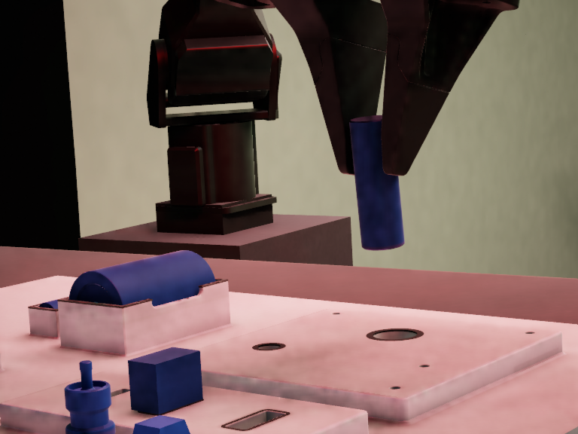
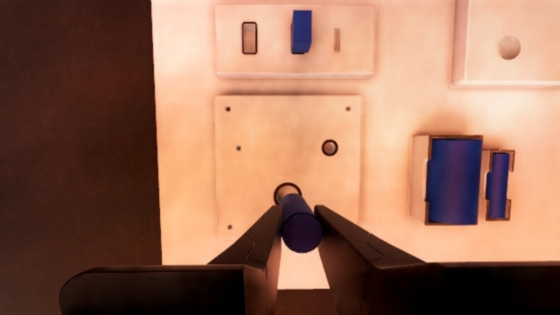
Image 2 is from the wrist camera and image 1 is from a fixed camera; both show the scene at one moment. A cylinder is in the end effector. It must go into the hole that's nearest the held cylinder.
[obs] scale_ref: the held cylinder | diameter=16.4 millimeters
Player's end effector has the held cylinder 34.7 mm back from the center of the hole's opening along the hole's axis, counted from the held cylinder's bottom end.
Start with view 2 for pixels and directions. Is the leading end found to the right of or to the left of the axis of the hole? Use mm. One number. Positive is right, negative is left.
1.6

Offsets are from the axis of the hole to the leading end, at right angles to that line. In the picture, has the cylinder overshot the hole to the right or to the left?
It has overshot to the right.

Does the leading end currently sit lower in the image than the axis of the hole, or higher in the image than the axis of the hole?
Higher

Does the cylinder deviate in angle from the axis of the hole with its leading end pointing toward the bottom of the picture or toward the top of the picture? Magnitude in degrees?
Down, 4 deg

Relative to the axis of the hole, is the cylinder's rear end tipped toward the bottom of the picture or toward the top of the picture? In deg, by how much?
Up, 4 deg
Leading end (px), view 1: [383, 245]
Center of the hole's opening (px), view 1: [394, 334]
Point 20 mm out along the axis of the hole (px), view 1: [392, 283]
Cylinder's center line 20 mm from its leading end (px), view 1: [378, 194]
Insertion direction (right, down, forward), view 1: [0.05, 0.99, 0.13]
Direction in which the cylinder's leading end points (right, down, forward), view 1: [0.11, 0.98, 0.18]
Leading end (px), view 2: [292, 206]
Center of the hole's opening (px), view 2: [287, 196]
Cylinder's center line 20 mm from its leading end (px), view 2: [295, 214]
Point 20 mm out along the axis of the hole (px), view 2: [289, 203]
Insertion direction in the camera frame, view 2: [-0.01, -0.07, 1.00]
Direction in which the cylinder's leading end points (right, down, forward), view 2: [-0.02, 0.00, 1.00]
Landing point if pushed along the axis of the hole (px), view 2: [289, 193]
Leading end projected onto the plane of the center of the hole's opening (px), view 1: [387, 335]

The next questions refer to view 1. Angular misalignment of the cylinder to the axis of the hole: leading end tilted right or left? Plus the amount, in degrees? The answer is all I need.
Right, 3 deg

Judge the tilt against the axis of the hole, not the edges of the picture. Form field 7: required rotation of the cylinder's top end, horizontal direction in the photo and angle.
Right, 3°
